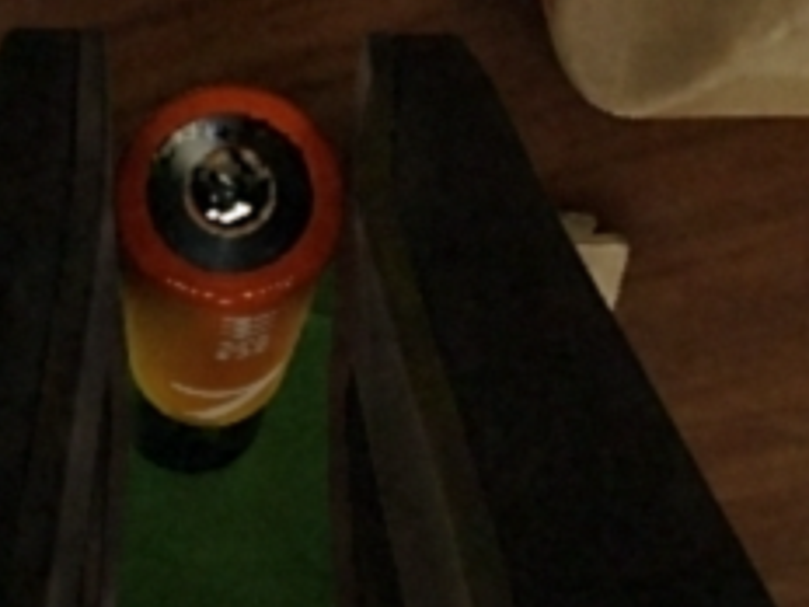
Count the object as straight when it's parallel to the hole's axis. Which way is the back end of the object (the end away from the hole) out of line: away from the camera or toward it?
Toward it
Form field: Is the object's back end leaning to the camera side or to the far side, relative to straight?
The back end leans 12° to the camera side.
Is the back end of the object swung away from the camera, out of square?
No
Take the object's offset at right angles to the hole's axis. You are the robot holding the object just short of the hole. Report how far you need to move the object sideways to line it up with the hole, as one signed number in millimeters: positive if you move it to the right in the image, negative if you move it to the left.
-1.0 mm
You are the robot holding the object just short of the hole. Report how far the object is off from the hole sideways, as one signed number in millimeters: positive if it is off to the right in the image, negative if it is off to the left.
+1.0 mm
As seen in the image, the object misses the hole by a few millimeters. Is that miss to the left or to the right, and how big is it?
To the right, 1.0 mm
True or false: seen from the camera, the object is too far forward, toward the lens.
True
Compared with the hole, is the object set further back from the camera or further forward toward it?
Further forward
